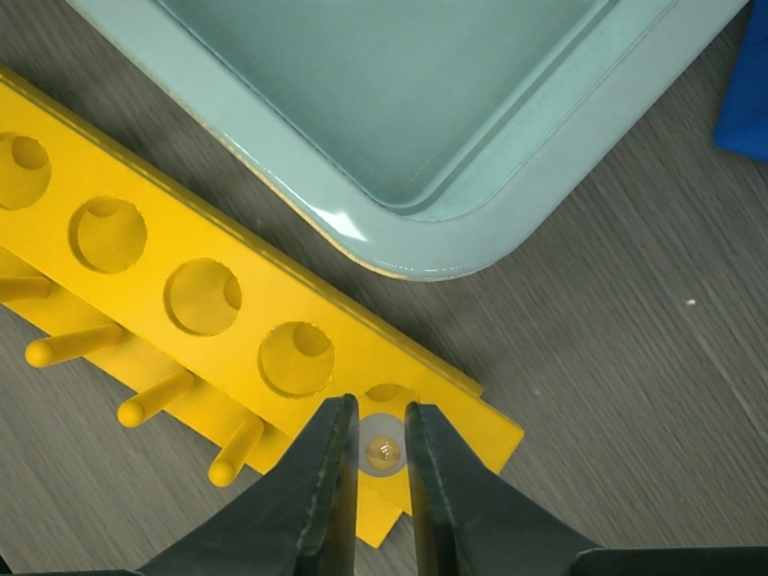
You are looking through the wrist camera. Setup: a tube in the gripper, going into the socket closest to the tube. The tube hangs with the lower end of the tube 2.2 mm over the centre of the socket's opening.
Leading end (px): [383, 453]
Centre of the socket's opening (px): [389, 421]
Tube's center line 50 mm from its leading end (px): [381, 448]
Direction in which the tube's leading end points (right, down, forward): [0.01, 0.23, 0.97]
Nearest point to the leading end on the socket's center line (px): [390, 423]
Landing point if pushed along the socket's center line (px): [383, 451]
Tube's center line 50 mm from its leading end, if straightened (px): [391, 508]

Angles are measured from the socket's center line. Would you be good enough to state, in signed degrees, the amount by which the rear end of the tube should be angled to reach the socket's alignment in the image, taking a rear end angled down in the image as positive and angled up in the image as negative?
+15°

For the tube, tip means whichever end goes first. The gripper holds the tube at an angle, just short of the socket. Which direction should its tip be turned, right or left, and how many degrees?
Left, 2 degrees

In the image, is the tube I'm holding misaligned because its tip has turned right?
Yes

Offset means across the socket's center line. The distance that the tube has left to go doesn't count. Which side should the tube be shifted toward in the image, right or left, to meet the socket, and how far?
Right, 1.9 mm

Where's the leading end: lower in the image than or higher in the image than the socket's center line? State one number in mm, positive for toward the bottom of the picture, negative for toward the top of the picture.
8.6
